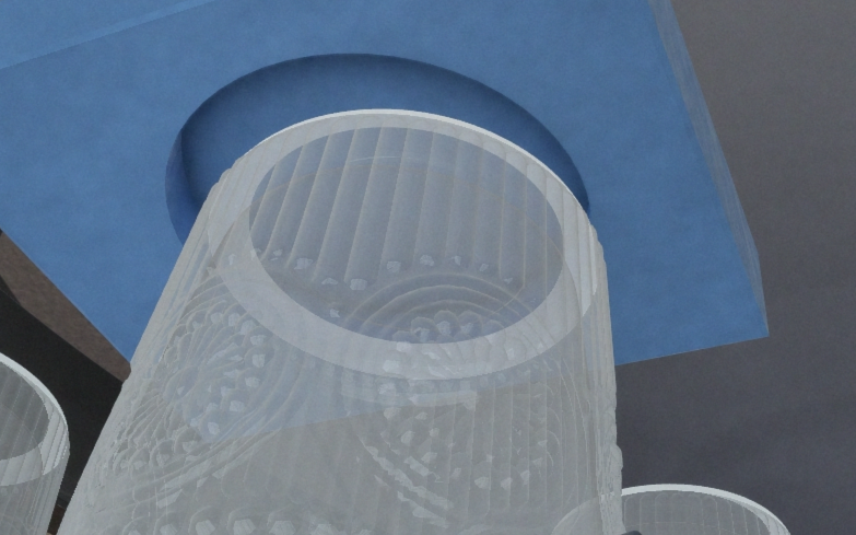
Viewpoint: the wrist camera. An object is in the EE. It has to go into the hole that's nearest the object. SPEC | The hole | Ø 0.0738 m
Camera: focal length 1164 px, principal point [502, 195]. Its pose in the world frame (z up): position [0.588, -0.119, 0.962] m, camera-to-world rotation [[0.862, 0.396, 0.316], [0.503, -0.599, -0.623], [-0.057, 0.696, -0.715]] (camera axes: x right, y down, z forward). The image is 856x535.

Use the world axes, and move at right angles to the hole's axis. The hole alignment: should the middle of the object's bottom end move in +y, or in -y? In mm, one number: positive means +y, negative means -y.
-2.1
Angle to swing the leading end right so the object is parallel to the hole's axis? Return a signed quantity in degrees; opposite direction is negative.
-1
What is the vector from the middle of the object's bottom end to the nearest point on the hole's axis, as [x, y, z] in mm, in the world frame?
[-5.0, -2.1, 0.0]
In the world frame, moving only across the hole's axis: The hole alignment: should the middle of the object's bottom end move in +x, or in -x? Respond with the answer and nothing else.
-x
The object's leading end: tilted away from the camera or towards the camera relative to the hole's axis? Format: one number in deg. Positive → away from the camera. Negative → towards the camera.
-1
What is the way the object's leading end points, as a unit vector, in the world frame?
[0.01, 0.02, -1.00]
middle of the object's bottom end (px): [406, 245]
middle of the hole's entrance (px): [378, 223]
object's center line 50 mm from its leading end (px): [361, 505]
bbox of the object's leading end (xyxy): [221, 102, 592, 358]
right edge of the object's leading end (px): [587, 277]
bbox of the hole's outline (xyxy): [165, 53, 591, 355]
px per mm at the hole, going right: 5.8
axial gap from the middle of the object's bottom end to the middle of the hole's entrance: 4.1 mm
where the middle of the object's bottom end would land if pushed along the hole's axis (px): [409, 227]
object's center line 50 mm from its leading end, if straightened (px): [365, 503]
